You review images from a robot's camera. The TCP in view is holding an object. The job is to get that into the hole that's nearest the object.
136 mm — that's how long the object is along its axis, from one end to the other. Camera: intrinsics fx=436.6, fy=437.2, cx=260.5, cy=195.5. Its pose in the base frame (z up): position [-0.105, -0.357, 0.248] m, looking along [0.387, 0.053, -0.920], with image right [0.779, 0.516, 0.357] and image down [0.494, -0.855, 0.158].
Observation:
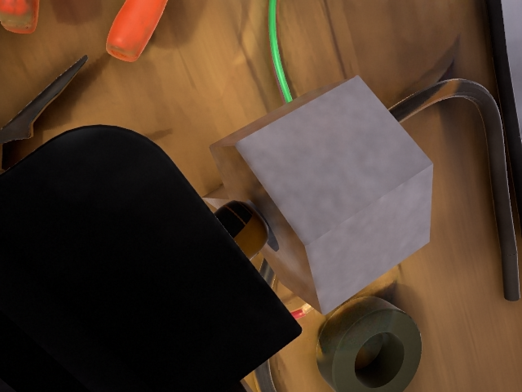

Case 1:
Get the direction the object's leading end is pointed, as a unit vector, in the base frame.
[0.35, 0.93, -0.06]

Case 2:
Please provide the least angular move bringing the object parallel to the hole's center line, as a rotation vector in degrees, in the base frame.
[3, -2, -9]

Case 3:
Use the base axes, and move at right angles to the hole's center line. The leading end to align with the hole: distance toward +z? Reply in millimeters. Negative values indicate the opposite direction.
-3

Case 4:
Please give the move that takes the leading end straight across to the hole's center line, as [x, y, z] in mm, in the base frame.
[4.2, -2.4, -3.4]

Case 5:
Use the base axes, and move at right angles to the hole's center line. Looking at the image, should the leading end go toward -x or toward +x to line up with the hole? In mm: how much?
4 mm +x

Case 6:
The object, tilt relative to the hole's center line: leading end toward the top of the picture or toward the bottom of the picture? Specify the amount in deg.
10 degrees up

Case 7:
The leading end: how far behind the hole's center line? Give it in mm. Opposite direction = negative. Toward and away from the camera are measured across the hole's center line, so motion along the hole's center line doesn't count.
-5

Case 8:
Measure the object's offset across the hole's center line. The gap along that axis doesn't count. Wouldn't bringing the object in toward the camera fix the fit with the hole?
No

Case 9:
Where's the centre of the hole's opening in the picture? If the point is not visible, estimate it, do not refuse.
(262, 225)

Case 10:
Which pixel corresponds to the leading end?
(257, 214)

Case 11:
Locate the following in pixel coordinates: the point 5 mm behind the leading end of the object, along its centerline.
(243, 226)

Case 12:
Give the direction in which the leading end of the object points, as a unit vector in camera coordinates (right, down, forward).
[0.73, -0.64, 0.24]

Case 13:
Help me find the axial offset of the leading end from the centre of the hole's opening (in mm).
1

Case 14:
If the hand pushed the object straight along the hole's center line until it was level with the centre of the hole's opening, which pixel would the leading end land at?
(259, 213)
